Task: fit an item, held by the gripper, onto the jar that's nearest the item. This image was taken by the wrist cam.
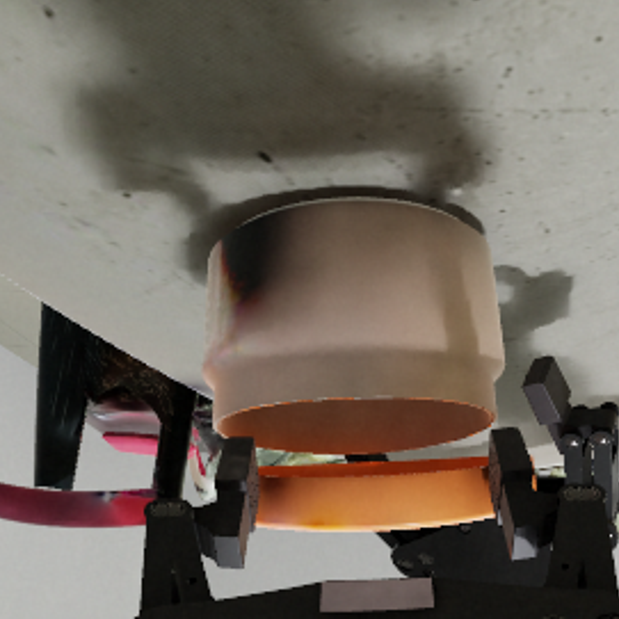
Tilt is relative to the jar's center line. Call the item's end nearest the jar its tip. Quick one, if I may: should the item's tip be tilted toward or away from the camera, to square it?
Away
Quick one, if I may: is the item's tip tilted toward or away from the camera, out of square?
Toward
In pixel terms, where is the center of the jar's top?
(355, 430)
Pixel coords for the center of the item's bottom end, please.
(376, 467)
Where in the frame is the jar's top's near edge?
(352, 396)
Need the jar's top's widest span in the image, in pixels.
284 px
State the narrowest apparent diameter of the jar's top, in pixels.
58 px
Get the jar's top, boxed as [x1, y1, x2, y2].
[213, 396, 496, 454]
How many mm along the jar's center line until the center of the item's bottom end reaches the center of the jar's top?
12 mm
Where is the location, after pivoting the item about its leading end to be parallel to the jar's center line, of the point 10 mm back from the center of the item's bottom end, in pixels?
(377, 500)
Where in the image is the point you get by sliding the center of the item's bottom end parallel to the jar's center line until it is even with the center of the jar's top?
(374, 429)
